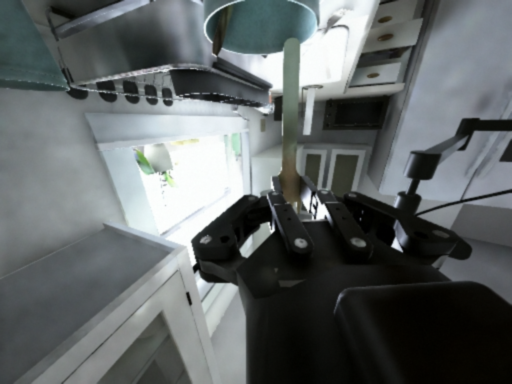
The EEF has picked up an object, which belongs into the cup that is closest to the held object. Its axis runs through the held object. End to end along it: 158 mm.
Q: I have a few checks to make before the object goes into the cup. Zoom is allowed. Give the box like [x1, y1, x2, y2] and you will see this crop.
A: [130, 0, 420, 290]
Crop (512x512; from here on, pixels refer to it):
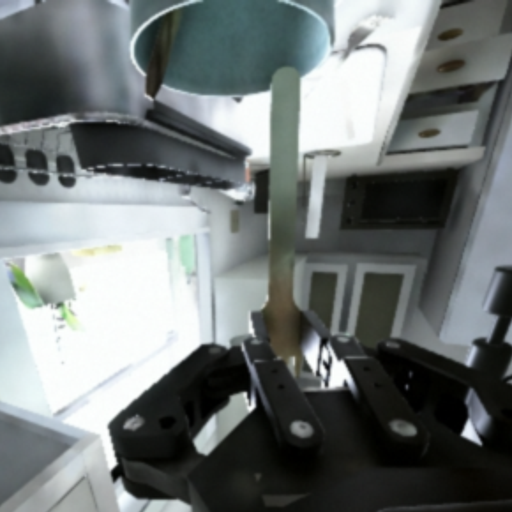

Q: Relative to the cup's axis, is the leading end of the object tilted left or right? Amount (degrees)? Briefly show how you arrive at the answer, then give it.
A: Leading end at [286, 68]
50 mm back along its center line: [283, 185]
If it were straight, that would be at [280, 187]
The difference has a component of 2.1 px right
At about 1.92 px/mm, that's 2.1 / 1.92 = 1.1 mm
Its back end leans asin(1.1 / 50) = 1° that way, so its leading end points left
So: left, 1 degree

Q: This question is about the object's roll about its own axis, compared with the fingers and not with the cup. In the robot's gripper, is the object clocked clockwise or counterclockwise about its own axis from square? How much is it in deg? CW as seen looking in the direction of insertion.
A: Unclear from this view: somewhere between 2 degrees clockwise and 26 degrees counterclockwise. A closer look or another angle would help.

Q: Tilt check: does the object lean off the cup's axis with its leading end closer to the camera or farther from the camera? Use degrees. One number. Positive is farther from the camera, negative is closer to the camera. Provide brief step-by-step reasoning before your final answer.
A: If it were straight, the object would be seen about 71° from end-on
It's seen about 64° from end-on
Its back end leans 71 - 64 = 7° closer to the camera, so its leading end points farther from the camera
So: 7

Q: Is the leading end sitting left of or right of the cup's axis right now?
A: right

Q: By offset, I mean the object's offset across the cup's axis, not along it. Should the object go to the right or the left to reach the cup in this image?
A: The left

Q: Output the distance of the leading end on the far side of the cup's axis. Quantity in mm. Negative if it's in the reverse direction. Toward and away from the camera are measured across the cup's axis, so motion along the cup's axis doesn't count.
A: 6.3

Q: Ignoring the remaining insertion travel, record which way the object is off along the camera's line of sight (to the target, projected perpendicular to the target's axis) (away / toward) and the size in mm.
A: Away, 6.3 mm

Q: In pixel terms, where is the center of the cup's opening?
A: [231, 61]

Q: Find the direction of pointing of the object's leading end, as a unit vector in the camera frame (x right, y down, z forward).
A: [-0.03, -0.96, -0.28]

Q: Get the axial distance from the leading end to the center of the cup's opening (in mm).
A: 1.7 mm

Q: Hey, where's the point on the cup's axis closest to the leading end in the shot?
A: [231, 66]

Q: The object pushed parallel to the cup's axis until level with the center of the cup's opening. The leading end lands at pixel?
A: [286, 63]
